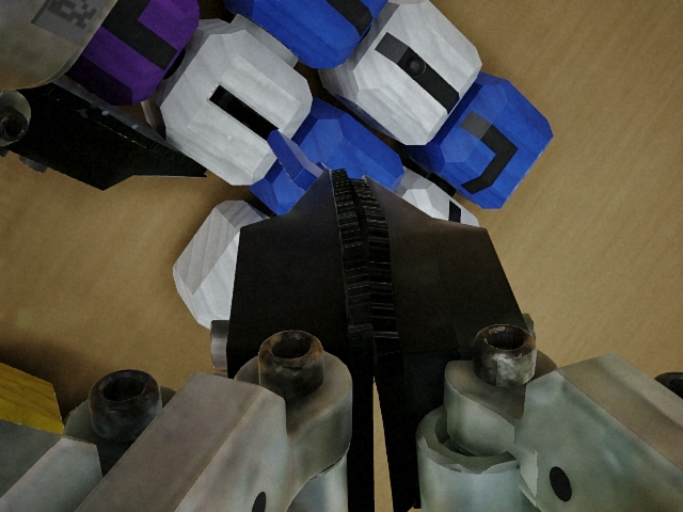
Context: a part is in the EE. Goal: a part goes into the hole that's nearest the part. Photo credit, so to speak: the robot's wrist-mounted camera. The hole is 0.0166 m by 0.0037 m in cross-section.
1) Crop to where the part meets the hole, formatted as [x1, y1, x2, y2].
[150, 0, 370, 220]
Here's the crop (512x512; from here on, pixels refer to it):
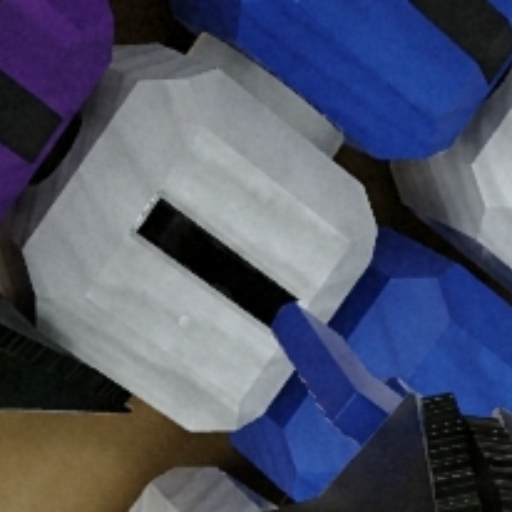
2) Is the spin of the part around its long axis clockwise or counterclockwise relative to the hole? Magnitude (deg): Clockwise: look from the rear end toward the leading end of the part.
0 degrees
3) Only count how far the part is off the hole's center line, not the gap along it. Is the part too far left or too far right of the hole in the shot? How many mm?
Right, 1.0 mm
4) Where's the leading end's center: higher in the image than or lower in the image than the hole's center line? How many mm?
lower, 1.2 mm
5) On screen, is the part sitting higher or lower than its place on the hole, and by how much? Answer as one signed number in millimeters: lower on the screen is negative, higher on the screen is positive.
-1.2 mm
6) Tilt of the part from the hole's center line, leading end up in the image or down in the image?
up
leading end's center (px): [347, 358]
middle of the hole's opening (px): [221, 267]
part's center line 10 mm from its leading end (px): [380, 404]
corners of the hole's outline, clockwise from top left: [162, 197], [301, 300], [277, 334], [137, 233]
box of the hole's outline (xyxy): [137, 197, 301, 334]
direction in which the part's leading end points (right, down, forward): [-0.29, -0.45, 0.84]
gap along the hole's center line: 27.7 mm
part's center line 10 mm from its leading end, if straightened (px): [398, 393]
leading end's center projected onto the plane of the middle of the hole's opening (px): [232, 279]
